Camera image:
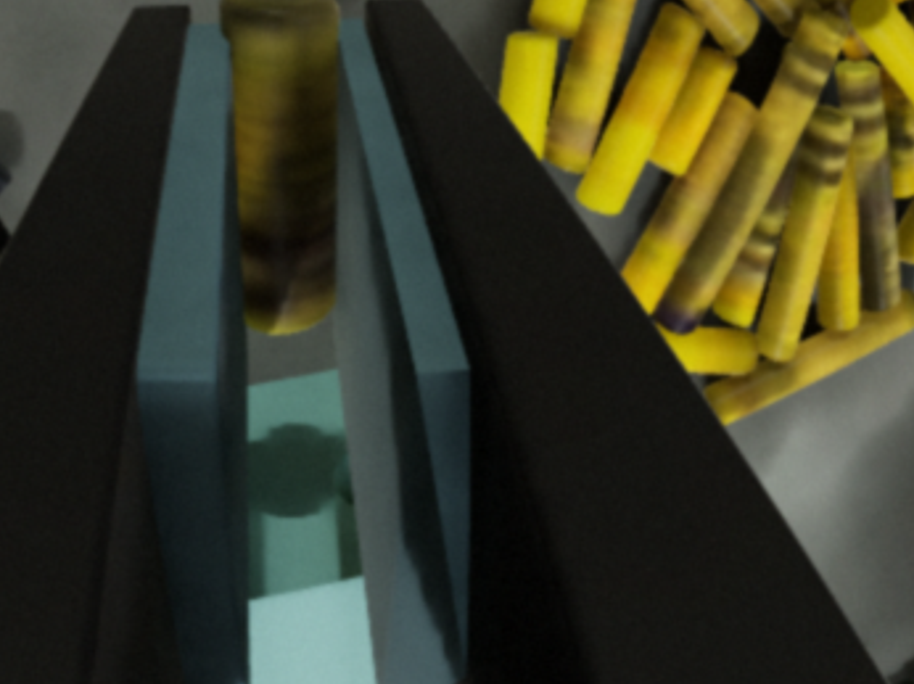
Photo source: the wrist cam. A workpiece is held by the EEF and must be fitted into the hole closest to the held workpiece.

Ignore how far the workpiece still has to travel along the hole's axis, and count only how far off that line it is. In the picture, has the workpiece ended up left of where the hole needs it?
Yes

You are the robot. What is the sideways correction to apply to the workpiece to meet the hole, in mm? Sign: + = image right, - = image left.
+8 mm

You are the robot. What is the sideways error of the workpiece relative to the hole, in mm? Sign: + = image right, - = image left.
-8 mm

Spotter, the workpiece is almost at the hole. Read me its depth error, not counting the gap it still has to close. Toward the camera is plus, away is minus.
+8 mm

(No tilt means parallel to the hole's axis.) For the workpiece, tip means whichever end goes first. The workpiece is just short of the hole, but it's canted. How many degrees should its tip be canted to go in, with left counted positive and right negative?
-1.9°
